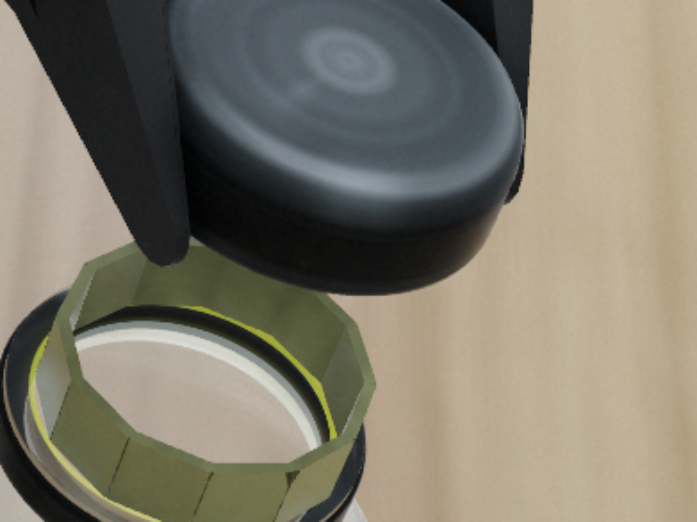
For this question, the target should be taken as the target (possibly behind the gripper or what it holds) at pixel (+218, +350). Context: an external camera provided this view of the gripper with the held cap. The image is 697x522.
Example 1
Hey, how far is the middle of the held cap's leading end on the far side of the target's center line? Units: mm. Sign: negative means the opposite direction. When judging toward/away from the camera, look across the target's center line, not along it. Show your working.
Leading end at [308, 155], target at [218, 350]
Gap along the axis ≈ 26.3 mm
Pushed straight on, it lands at [238, 328]
Its miss has a component of 28.2 px farther from the camera
Scale that way ≈ 6.39 px/mm
Offset = 28.2 / 6.39 = 4.4 mm
Final answer: 4.4
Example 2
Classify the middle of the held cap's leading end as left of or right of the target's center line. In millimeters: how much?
Right, 1.1 mm
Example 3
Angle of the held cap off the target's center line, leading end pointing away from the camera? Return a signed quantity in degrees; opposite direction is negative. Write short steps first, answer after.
If it were straight, the held cap would be seen about 50° from end-on
It's seen about 51° from end-on
Its back end leans 51 - 50 = 1° farther from the camera, so its leading end points closer to the camera
Final answer: -1
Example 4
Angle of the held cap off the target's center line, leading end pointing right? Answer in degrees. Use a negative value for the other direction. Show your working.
Leading end at [308, 155]
10 mm back along its center line: [338, 85]
If it were straight, that would be at [336, 85]
The difference has a component of 1.3 px right
At about 9.91 px/mm, that's 1.3 / 9.91 = 0.1 mm
Its back end leans asin(0.1 / 10) = 1° that way, so its leading end points left
Final answer: -1
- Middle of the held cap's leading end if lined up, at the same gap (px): [288, 177]
